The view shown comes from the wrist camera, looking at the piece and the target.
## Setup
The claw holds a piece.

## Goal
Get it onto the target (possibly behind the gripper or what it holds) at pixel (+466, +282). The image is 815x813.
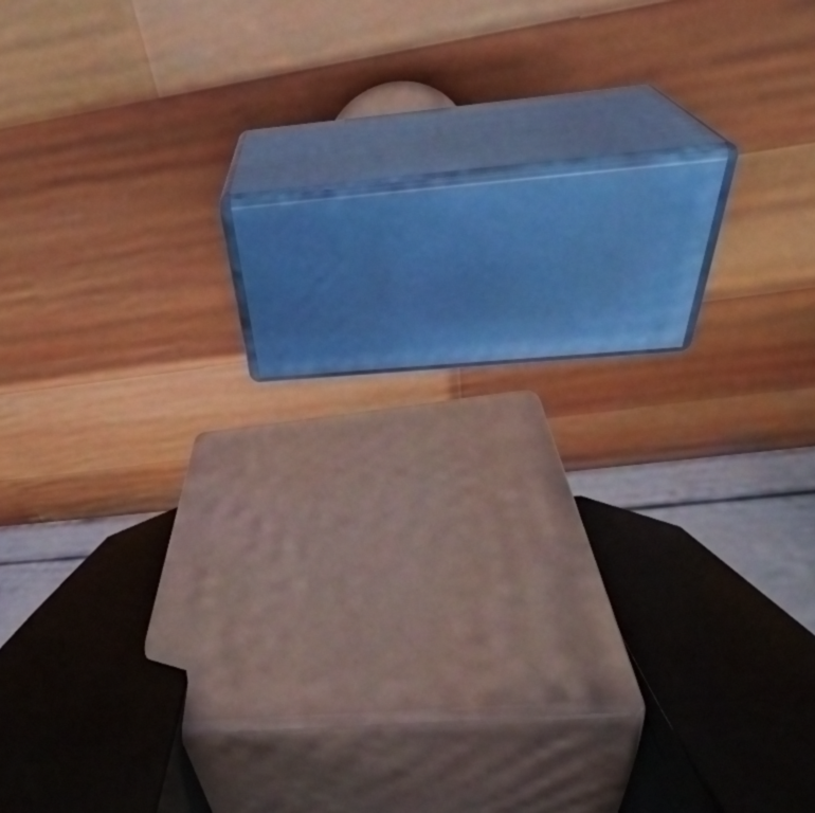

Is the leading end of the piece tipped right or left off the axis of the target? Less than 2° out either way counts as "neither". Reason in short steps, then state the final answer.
Leading end at (380, 522)
20 mm back along its center line: (390, 716)
If it were straight, that would be at (394, 713)
The difference has a component of 4.2 px left
At about 12.97 px/mm, that's 4.2 / 12.97 = 0.3 mm
Its rear end leans asin(0.3 / 20) = 1° that way, so its leading end points right
=> neither

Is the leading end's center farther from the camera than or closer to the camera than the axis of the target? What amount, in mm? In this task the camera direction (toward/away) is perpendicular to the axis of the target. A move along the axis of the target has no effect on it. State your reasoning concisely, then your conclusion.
Leading end at (380, 522), target at (466, 282)
Gap along the axis ≈ 34.0 mm
Pushed straight on, it lands at (368, 338)
Its miss has a component of 36.5 px farther from the camera
Scale that way ≈ 6.57 px/mm
Offset = 36.5 / 6.57 = 5.6 mm
=> Farther, 5.6 mm

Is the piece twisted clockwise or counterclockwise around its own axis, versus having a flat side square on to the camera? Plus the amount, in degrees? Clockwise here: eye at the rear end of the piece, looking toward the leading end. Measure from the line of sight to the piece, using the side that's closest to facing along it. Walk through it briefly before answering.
Across its leading end, its midline runs from (235, 537) to (538, 506)
Square to the camera, that would run from (231, 527) to (537, 517)
So it's rolled about 6° counterclockwise
=> Counterclockwise, 6°

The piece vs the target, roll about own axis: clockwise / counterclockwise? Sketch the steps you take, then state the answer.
Across its leading end, its midline runs from (235, 537) to (538, 506)
Matched to the target, that would run from (232, 528) to (538, 516)
So it's rolled about 5° counterclockwise
=> Counterclockwise

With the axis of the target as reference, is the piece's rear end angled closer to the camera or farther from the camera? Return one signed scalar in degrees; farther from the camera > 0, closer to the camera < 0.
1
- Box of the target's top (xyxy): [214, 144, 747, 387]
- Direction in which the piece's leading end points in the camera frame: [0.07, -0.62, 0.78]
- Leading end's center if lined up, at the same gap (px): (520, 459)
